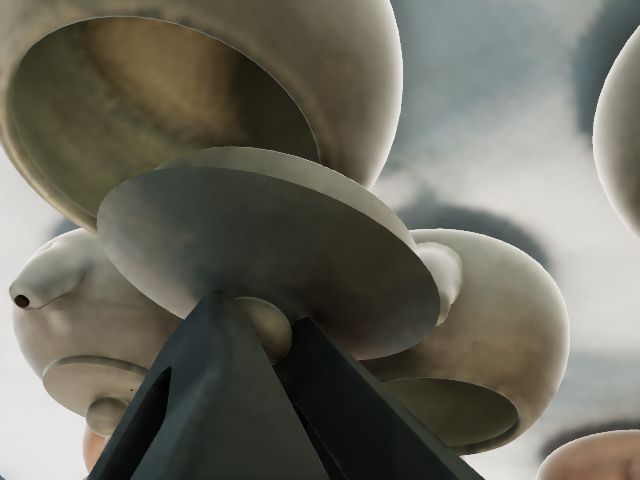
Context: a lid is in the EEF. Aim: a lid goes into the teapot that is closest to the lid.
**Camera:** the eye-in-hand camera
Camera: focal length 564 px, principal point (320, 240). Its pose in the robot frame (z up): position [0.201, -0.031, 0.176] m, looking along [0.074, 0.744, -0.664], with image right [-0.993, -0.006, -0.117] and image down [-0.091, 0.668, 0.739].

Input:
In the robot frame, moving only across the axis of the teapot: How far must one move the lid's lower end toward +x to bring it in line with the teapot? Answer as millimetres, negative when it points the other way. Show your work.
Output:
Move to the right ≈ -23.1 mm, along [-0.94, 0.34, 0.00]
Move away from the viewer ≈ -3.8 mm, along [0.34, 0.94, 0.00]
x: -23.1 × -0.94 + -3.8 × 0.34 = 20.4 mm
So: 20.4

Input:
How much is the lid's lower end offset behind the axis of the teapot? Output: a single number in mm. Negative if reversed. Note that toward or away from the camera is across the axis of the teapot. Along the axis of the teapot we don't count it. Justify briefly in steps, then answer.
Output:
Leading end at (278, 245), teapot at (165, 162)
Gap along the axis ≈ 6.9 mm
Pushed straight in, it lands at (284, 217)
Its miss has a component of 14.8 px away from the viewer
Scale that way ≈ 3.88 px/mm
Offset = 14.8 / 3.88 = 3.8 mm
So: 3.8

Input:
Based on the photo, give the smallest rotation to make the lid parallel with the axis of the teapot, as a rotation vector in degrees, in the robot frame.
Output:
[8, -6, 0]

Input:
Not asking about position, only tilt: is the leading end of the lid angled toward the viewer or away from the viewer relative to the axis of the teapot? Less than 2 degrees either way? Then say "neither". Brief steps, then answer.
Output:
Leading end at (278, 245)
10 mm back along its center line: (262, 293)
If it were straight, that would be at (268, 290)
The difference has a component of 5.8 px away from the viewer
At about 3.57 px/mm, that's 5.8 / 3.57 = 1.6 mm
Its tail end leans asin(1.6 / 10) = 9° that way, so its leading end points toward the viewer
So: Toward

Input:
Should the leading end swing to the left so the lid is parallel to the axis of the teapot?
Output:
Yes

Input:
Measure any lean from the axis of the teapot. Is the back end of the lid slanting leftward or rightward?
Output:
It slants leftward.

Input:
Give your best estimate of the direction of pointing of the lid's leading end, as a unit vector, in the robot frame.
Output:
[-0.11, -0.13, -0.99]

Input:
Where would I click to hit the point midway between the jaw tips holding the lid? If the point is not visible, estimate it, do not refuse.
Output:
(243, 331)

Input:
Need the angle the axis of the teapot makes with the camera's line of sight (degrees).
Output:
45

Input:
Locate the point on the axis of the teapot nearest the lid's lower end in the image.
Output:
(152, 188)
